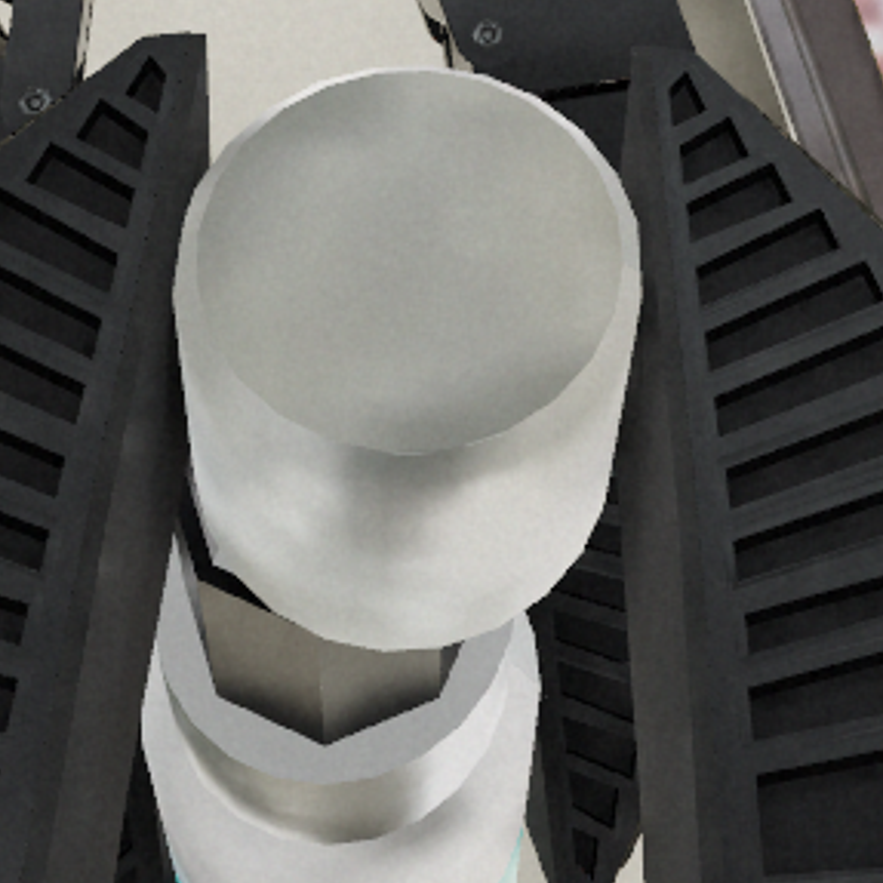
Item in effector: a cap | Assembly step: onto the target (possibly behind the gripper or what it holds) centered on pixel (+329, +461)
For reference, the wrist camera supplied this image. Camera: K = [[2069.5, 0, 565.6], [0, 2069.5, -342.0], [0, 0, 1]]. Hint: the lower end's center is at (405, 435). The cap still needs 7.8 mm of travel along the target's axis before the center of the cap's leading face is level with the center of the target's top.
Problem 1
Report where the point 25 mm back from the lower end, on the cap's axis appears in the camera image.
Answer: (411, 252)
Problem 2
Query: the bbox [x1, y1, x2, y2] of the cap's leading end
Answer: [193, 249, 613, 651]
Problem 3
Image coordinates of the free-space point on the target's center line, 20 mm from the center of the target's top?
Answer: (322, 332)
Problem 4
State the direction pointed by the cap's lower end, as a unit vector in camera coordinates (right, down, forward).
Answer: [-0.07, 0.73, 0.68]
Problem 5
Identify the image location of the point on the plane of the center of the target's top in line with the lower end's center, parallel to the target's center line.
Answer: (404, 482)
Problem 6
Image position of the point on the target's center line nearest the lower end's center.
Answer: (326, 413)
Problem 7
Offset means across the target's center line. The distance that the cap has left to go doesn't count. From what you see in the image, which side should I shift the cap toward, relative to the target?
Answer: The left
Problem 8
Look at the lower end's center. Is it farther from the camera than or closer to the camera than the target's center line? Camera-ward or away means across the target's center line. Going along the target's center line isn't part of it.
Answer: Closer
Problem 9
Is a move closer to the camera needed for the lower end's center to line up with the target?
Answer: No
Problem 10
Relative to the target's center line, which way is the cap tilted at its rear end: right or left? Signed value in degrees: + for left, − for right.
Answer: -1
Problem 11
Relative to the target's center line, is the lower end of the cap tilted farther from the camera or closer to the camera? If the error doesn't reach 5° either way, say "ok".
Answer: ok
